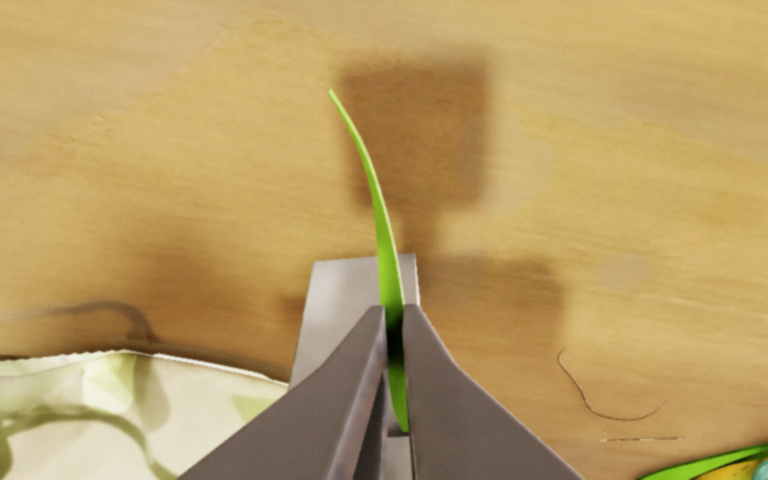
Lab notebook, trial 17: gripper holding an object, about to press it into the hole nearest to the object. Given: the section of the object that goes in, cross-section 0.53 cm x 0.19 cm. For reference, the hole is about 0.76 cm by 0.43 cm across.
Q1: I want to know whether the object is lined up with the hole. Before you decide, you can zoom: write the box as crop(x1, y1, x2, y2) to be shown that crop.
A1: crop(300, 310, 470, 480)
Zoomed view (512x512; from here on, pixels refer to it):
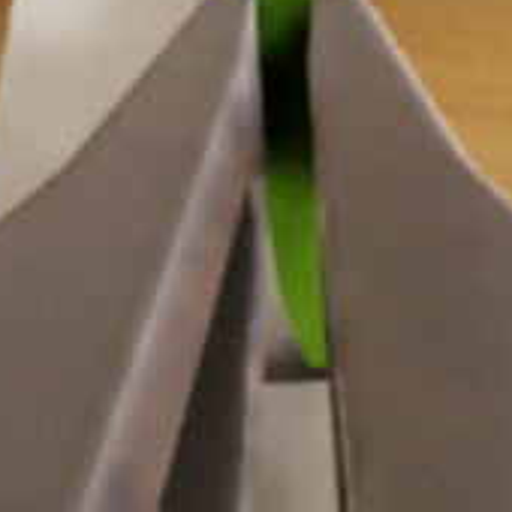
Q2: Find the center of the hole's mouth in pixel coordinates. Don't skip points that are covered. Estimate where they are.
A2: (290, 359)
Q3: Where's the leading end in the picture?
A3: (322, 358)
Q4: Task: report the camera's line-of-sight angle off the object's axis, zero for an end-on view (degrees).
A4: 45
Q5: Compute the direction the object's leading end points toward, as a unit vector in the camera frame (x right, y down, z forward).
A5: [0.12, 0.90, 0.42]
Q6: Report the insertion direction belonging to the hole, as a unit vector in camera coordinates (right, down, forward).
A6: [0.12, 0.81, 0.58]
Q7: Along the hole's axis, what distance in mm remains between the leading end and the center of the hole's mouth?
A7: 2.5 mm
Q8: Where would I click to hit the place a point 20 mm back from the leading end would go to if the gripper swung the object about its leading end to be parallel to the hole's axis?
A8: (297, 197)
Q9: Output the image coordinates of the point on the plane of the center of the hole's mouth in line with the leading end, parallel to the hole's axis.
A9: (325, 376)
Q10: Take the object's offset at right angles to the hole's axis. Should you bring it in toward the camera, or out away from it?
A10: Out away from it
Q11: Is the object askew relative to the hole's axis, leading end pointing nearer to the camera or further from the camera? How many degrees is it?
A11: 11° nearer
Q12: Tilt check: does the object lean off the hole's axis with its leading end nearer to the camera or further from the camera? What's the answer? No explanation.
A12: nearer
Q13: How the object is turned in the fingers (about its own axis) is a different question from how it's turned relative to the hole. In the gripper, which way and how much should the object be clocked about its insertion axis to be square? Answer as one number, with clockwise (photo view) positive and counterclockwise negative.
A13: -9°
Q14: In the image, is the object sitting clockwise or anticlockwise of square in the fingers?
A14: clockwise
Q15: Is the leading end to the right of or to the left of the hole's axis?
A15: right
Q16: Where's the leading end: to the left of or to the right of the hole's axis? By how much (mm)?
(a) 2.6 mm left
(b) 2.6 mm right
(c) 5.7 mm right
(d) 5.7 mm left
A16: b
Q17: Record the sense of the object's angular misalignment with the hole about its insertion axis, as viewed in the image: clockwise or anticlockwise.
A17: clockwise
